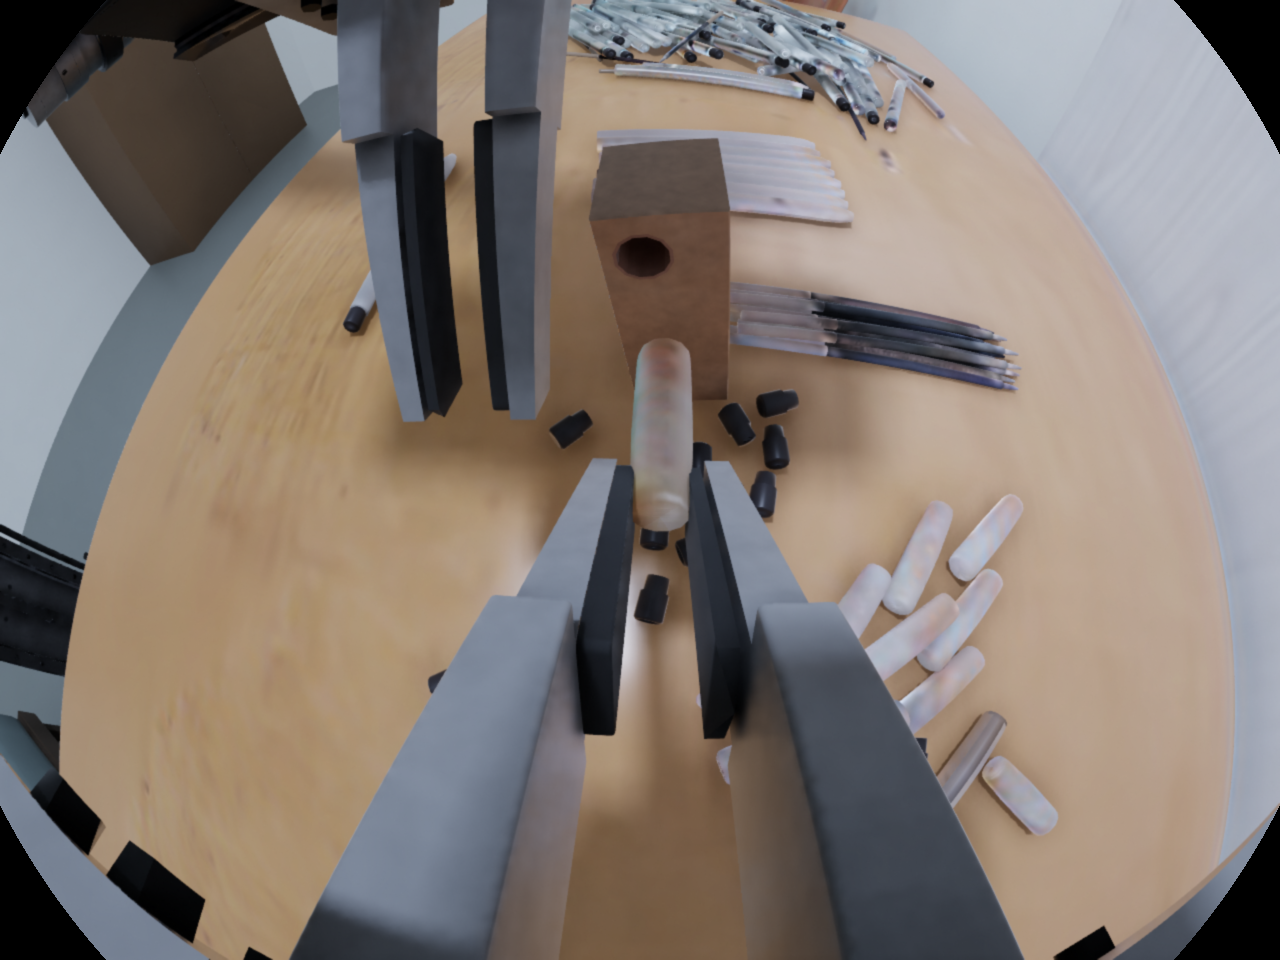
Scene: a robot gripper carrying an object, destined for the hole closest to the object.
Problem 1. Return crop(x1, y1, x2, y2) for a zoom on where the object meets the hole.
crop(420, 140, 880, 600)
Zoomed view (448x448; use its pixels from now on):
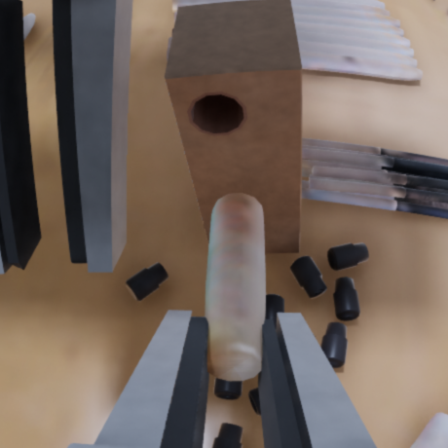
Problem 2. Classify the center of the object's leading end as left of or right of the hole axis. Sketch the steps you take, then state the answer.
Leading end at (238, 209), hole at (217, 114)
Gap along the axis ≈ 25.7 mm
Pushed straight in, it lands at (238, 126)
Its miss has a component of 21.9 px right
Scale that way ≈ 4.26 px/mm
Offset = 21.9 / 4.26 = 5.1 mm
=> Right
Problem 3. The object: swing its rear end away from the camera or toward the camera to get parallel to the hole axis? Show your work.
If it were straight, the object would be seen about 52° from end-on
It's seen about 40° from end-on
Its rear end leans 52 - 40 = 12° toward the camera, so its leading end points away from the camera
=> Away
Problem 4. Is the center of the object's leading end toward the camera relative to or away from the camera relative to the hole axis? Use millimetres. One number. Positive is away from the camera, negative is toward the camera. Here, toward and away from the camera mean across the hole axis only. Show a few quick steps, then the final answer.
Leading end at (238, 209), hole at (217, 114)
Gap along the axis ≈ 25.7 mm
Pushed straight in, it lands at (238, 126)
Its miss has a component of 11.1 px away from the camera
Scale that way ≈ 3.1 px/mm
Offset = 11.1 / 3.1 = 3.6 mm
=> +3.6
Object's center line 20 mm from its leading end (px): (236, 281)
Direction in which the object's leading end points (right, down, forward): [0.05, -0.81, 0.58]
